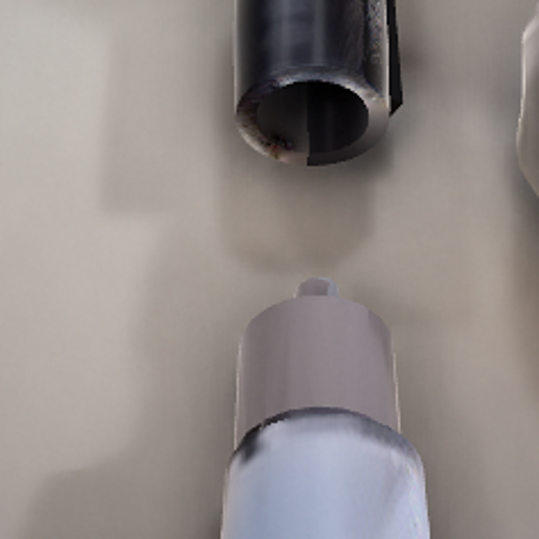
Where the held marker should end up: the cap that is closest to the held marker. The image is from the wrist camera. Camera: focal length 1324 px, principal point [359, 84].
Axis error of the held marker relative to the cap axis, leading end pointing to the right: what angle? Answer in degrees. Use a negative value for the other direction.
-0.1
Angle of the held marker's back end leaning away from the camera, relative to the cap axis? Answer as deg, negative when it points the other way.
-10.4
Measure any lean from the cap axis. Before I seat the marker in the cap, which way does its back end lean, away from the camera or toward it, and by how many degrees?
Toward the camera, by 10.4 degrees.
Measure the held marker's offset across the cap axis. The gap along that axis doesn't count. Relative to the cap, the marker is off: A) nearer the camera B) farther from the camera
A
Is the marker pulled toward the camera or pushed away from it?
pulled
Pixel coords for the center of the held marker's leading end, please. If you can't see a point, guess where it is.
[316, 283]
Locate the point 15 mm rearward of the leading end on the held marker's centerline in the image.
[318, 392]
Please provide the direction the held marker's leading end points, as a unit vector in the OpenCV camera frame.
[-0.04, -0.59, 0.80]
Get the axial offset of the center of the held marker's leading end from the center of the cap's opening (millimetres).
26.2
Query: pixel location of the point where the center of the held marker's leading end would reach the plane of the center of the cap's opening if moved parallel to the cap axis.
[314, 103]
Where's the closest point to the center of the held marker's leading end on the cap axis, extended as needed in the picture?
[314, 297]
